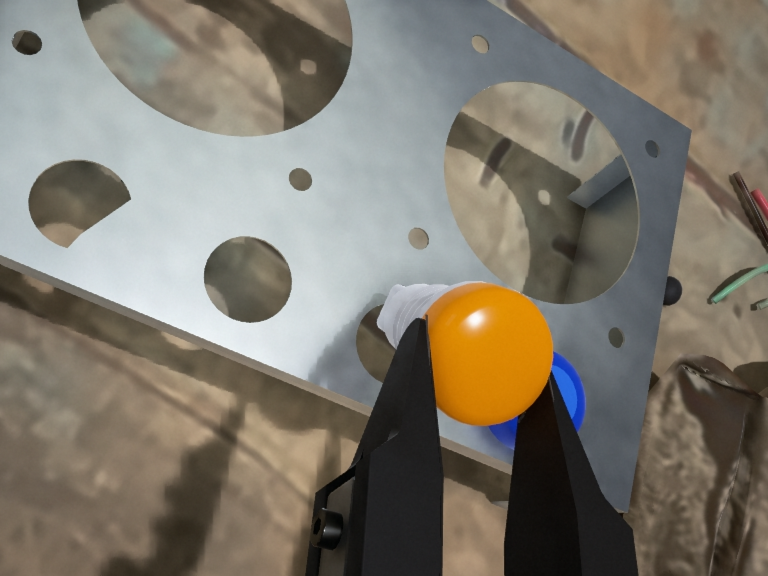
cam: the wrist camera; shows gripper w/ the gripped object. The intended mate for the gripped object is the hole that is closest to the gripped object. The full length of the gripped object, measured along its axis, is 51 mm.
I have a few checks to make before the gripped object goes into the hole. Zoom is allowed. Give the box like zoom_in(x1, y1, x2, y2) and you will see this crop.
zoom_in(270, 80, 600, 410)
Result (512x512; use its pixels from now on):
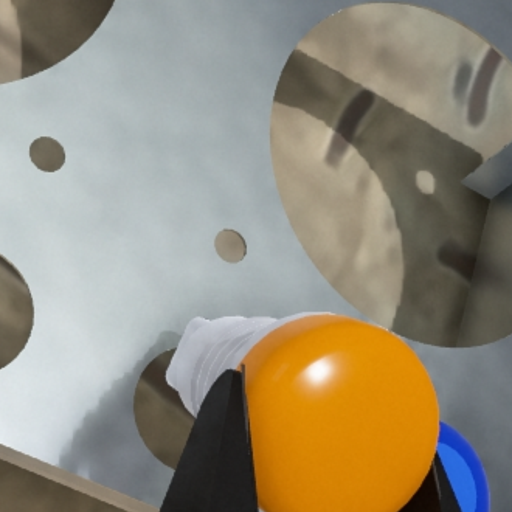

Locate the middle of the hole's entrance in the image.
(193, 409)

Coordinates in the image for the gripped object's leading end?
(211, 362)

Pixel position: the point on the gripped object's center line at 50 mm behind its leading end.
(353, 437)

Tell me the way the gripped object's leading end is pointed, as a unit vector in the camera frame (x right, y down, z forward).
[-0.31, -0.15, 0.94]

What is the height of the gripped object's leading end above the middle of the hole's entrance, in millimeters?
7.7 mm

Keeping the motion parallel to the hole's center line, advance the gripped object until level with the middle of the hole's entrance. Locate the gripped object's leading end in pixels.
(191, 371)

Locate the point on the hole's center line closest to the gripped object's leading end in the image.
(213, 401)

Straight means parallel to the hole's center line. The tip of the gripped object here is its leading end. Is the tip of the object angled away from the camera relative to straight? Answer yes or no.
yes

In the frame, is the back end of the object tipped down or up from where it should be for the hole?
down

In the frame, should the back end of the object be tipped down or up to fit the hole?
up

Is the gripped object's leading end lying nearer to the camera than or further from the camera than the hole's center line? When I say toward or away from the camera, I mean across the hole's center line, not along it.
Further

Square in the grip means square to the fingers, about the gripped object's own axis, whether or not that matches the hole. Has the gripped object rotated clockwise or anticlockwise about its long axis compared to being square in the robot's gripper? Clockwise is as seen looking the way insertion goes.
Clockwise
